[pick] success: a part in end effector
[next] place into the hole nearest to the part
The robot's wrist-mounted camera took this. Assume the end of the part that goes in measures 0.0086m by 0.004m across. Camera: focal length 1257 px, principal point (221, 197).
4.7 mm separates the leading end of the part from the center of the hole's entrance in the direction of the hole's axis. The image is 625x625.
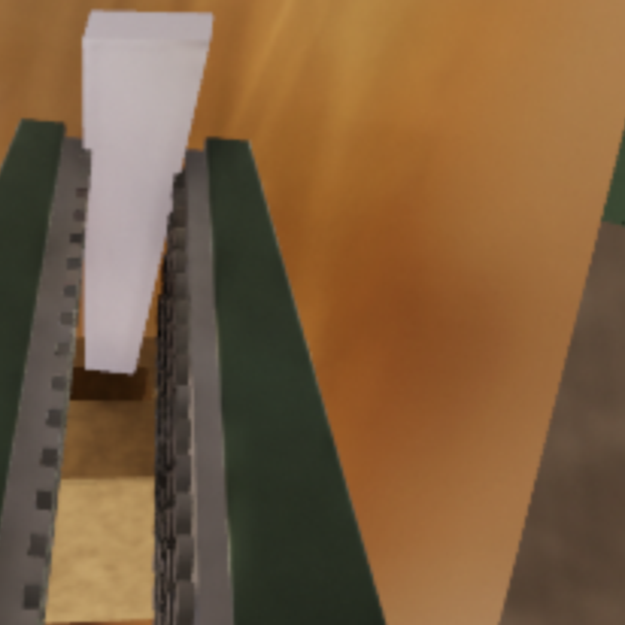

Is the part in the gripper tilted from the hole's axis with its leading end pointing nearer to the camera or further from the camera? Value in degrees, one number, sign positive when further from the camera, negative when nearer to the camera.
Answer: 11
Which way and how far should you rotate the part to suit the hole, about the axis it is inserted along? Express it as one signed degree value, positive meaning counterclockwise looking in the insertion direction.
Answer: +12°
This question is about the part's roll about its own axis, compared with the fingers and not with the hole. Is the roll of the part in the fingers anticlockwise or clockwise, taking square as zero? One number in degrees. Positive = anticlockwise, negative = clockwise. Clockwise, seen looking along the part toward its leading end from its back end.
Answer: -5
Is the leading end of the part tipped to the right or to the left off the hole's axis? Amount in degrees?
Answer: 0°
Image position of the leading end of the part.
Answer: (111, 360)
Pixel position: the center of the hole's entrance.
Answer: (109, 384)
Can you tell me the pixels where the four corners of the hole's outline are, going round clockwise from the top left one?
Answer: (67, 367), (148, 367), (152, 401), (69, 401)
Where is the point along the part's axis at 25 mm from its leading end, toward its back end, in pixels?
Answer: (124, 233)
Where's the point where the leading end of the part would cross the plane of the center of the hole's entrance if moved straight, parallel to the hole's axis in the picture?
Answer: (108, 385)
